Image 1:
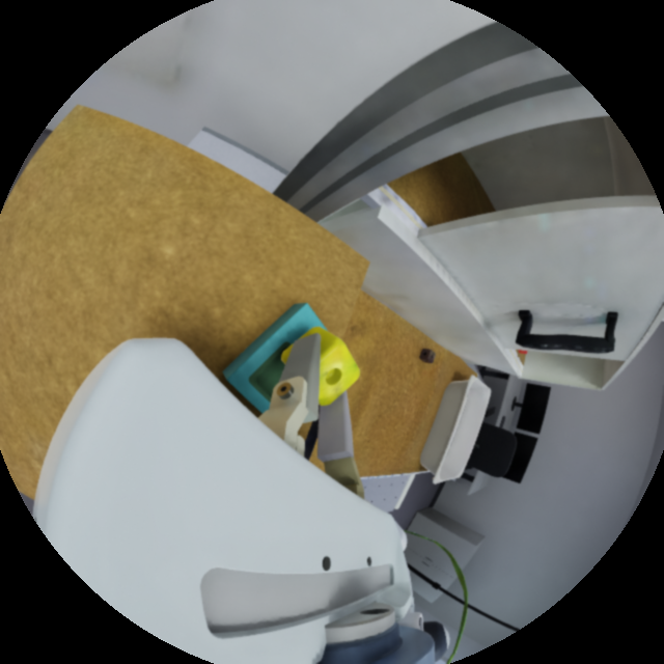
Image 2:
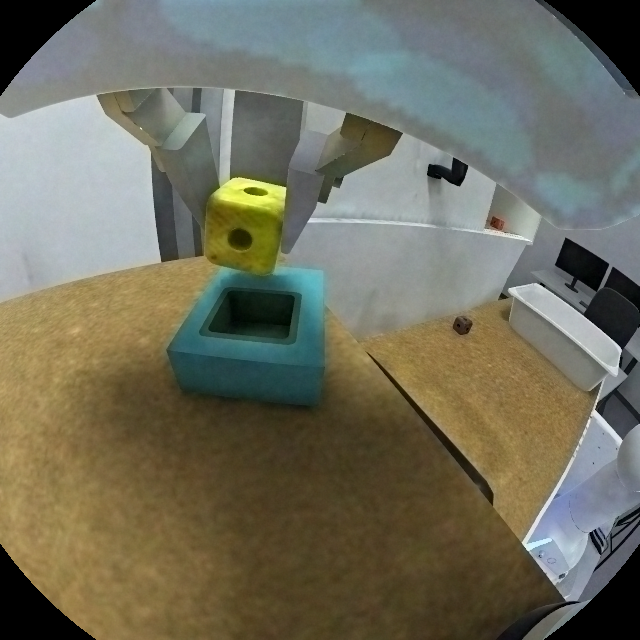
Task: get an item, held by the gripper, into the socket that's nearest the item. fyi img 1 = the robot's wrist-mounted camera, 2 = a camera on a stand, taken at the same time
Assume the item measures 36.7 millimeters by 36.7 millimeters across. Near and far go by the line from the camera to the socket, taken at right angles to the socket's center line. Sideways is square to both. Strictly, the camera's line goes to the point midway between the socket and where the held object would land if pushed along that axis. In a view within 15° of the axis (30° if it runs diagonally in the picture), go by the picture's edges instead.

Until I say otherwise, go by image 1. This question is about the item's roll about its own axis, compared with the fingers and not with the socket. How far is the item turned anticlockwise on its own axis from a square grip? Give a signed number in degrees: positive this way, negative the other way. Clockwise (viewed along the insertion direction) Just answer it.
1.6
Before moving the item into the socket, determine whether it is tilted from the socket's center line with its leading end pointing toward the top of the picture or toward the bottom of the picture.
up
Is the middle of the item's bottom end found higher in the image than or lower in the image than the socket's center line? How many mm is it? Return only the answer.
higher, 25 mm
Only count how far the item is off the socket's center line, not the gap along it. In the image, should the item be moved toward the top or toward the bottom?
Bottom
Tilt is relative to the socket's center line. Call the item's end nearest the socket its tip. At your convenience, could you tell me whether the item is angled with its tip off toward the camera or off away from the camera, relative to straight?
Toward
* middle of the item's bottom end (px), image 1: x=308, y=355
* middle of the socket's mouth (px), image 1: x=284, y=378
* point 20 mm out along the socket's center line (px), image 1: x=294, y=384
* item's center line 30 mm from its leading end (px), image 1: x=328, y=372
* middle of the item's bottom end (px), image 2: x=246, y=253
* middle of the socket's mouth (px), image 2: x=254, y=311
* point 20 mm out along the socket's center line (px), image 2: x=253, y=276
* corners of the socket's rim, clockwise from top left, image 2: x=229, y=290, x=295, y=295, x=288, y=339, x=206, y=331
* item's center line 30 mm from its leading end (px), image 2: x=253, y=203
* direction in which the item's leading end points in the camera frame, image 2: [-0.27, 0.68, 0.68]
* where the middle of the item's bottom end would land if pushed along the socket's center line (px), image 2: x=247, y=288
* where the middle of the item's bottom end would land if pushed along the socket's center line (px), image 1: x=296, y=351
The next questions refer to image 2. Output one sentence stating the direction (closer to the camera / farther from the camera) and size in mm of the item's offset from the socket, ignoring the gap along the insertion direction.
The item is 25 mm farther from the camera.
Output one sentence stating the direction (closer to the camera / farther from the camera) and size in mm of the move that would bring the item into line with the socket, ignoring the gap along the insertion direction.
Move it 25 mm closer to the camera.
